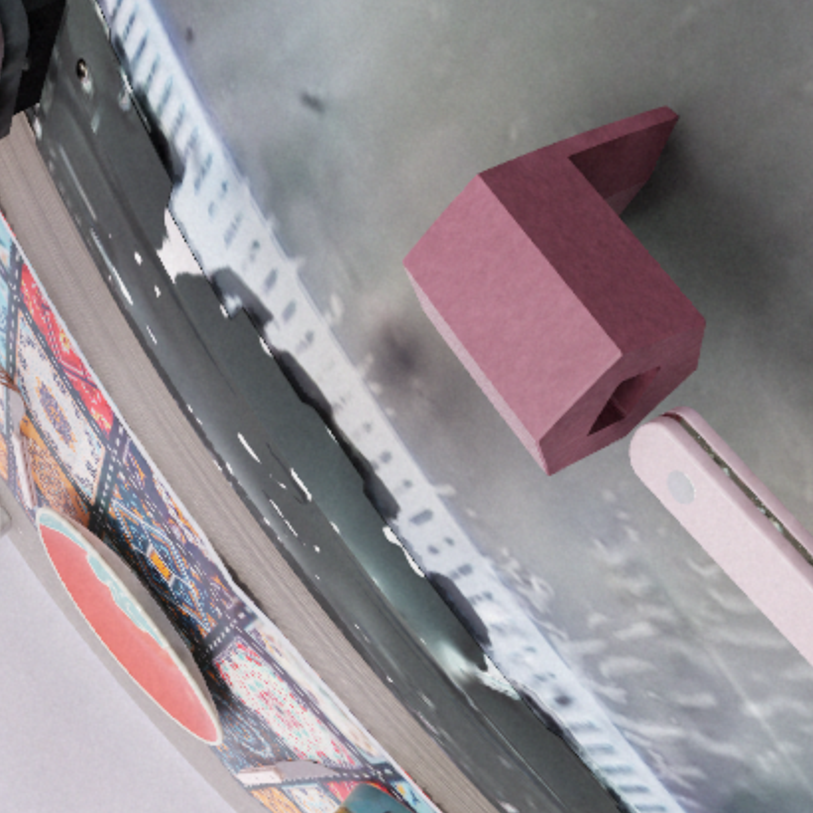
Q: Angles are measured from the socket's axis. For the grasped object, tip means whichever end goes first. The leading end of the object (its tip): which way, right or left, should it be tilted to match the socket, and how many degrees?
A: Right, 3°
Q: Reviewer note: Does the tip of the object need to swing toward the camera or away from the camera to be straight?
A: The tip needs to swing 3° toward the camera.
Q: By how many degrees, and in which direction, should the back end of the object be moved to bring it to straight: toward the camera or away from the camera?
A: 3°, away from the camera
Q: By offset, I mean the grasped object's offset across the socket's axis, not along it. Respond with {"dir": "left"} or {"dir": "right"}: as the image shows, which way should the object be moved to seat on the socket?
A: {"dir": "left"}
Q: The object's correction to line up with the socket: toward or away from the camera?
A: Toward
